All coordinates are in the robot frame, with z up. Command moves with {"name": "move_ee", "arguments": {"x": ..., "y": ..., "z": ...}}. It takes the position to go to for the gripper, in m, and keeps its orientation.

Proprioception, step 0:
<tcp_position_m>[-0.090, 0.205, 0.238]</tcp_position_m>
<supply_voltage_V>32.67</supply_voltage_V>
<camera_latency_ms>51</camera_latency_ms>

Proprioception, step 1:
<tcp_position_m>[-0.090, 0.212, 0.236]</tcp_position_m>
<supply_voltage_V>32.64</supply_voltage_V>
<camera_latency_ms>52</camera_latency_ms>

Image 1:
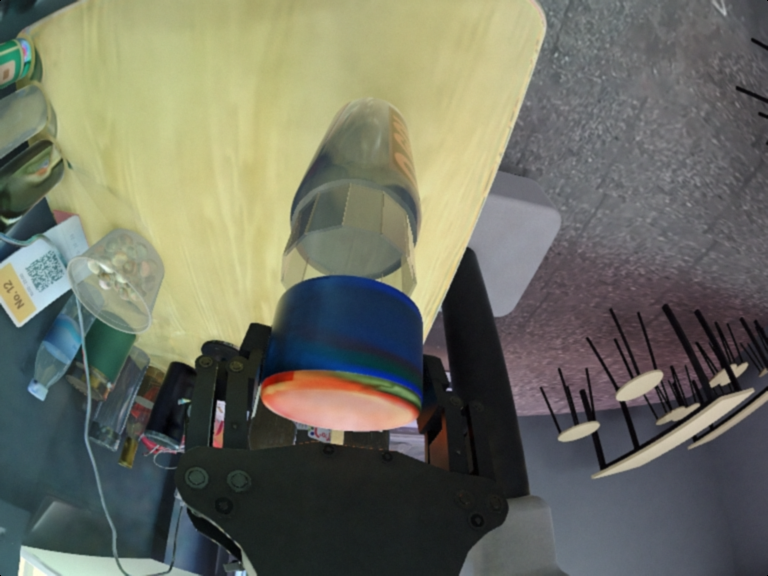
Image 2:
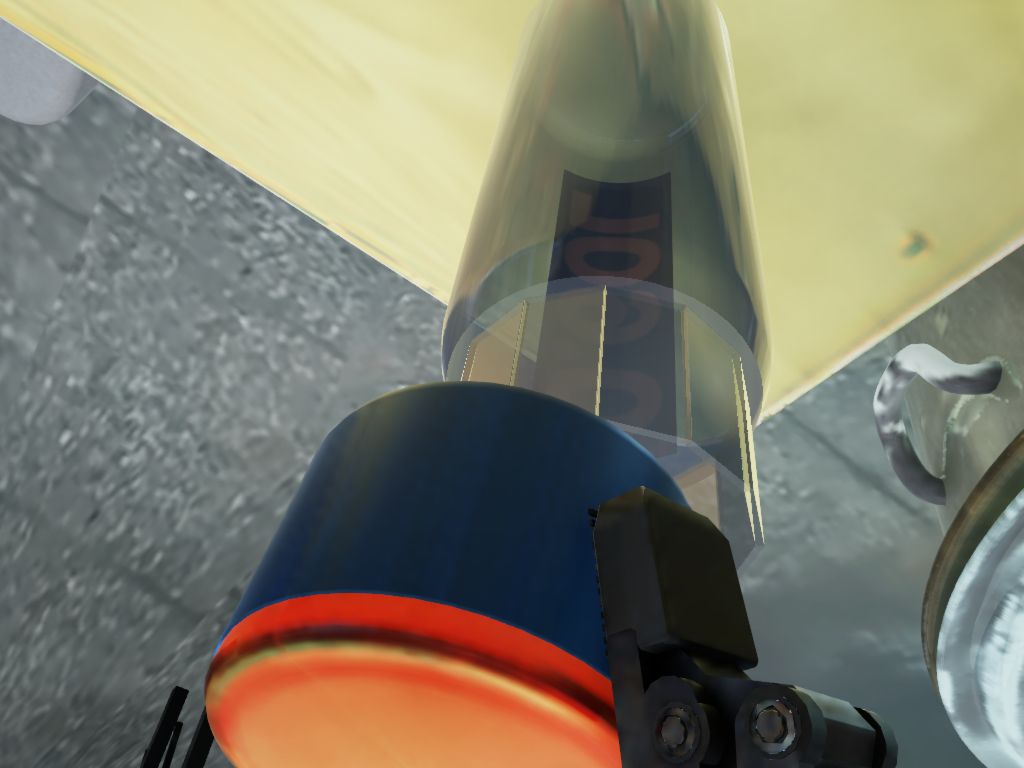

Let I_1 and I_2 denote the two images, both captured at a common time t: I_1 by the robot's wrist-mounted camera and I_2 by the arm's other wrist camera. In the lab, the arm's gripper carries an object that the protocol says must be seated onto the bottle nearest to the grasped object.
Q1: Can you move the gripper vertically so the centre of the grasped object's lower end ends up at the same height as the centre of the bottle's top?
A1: {"name": "move_ee", "arguments": {"x": -0.090, "y": 0.212, "z": 0.229}}
